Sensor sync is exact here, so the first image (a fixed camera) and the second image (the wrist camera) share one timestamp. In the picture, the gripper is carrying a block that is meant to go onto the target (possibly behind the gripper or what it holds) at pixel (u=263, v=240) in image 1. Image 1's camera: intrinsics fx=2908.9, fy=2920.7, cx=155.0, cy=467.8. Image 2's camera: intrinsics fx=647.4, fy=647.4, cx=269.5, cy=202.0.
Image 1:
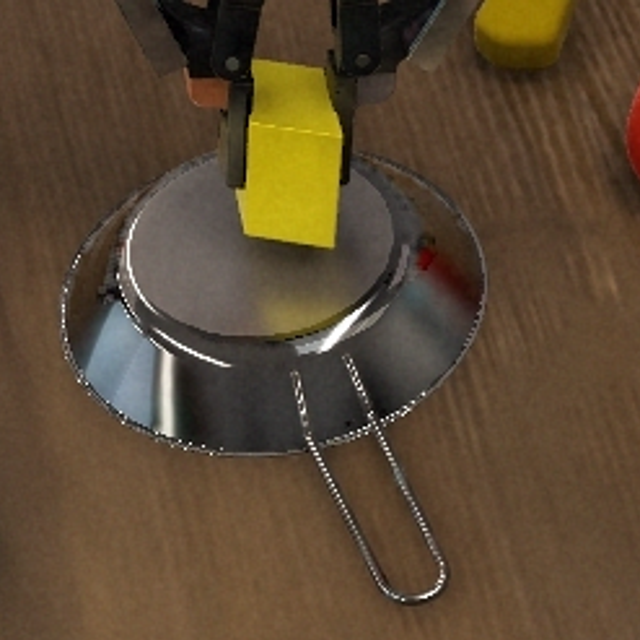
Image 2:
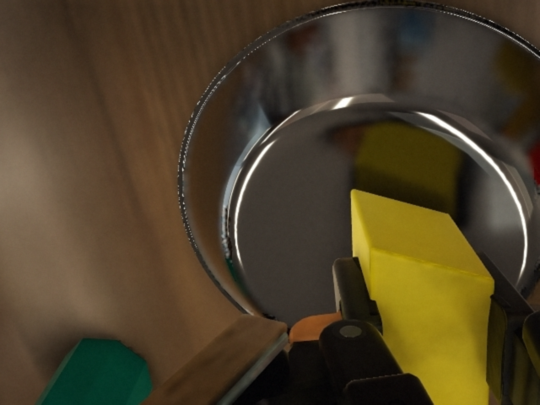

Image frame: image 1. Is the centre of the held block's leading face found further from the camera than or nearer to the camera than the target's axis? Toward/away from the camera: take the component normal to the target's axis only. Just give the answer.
Further
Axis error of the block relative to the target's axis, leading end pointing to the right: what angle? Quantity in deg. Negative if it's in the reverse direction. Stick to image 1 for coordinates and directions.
-10
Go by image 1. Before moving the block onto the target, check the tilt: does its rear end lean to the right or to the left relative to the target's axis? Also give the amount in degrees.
10° right
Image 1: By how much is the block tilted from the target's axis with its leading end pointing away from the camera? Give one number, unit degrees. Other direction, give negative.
-10
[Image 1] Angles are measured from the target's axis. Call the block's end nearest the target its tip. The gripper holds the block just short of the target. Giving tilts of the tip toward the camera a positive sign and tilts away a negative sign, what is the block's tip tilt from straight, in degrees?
+10°
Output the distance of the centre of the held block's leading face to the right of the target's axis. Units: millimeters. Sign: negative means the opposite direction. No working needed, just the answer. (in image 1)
7.0
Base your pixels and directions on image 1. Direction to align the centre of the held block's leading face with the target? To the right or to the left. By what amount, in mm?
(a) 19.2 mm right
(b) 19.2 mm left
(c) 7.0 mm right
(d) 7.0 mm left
d
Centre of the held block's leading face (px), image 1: x=281, y=207
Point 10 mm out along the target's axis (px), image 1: x=260, y=217
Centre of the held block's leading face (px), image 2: x=400, y=266
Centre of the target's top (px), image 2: x=376, y=251
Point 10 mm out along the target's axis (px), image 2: x=375, y=271
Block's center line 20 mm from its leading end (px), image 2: x=414, y=300
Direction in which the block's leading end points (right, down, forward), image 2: [0.02, -0.34, 0.94]
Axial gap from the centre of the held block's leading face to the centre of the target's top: 10.3 mm
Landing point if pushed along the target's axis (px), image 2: x=400, y=245
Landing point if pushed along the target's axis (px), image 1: x=284, y=231
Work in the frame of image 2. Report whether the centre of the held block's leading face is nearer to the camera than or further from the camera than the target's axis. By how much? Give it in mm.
2.5 mm nearer
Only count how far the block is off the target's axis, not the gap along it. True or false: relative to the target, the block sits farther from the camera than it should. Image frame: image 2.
False
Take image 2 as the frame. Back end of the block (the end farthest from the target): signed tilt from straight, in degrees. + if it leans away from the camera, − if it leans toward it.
-11°
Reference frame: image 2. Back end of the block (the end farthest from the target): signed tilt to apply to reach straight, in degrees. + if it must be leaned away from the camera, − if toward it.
11°
